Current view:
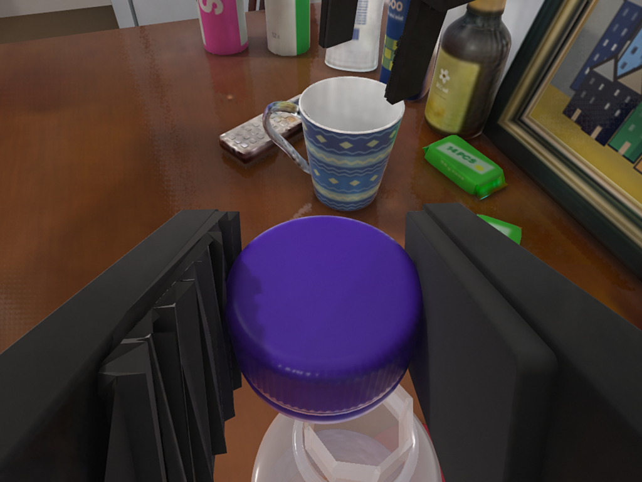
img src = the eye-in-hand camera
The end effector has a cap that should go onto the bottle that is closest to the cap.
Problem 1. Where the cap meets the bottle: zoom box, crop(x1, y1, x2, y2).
crop(130, 142, 470, 482)
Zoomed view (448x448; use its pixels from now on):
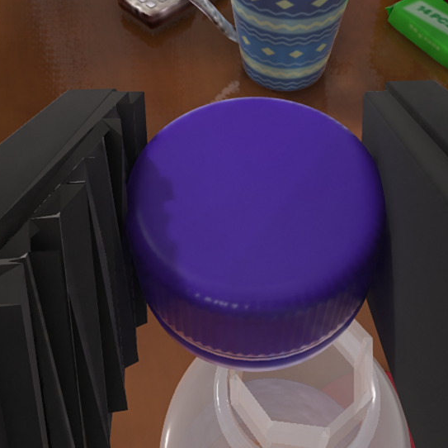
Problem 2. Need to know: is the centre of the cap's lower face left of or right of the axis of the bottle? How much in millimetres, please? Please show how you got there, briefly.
Lower end at (255, 258), bottle at (303, 357)
Gap along the axis ≈ 28.1 mm
Pushed straight on, it lands at (251, 343)
Its miss has a component of 52.5 px left
Scale that way ≈ 6.03 px/mm
Offset = 52.5 / 6.03 = 8.7 mm
=> 8.7 mm left
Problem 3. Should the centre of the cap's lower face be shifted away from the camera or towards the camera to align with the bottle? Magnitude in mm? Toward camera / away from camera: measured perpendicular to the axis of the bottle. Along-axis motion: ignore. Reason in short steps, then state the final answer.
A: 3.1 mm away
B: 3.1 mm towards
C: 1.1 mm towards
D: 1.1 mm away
Lower end at (255, 258), bottle at (303, 357)
Gap along the axis ≈ 28.1 mm
Pushed straight on, it lands at (251, 343)
Its miss has a component of 6.3 px away from the camera
Scale that way ≈ 5.94 px/mm
Offset = 6.3 / 5.94 = 1.1 mm
=> C
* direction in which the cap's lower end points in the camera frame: [0.00, 0.67, 0.75]
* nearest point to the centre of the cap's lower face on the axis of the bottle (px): (320, 275)
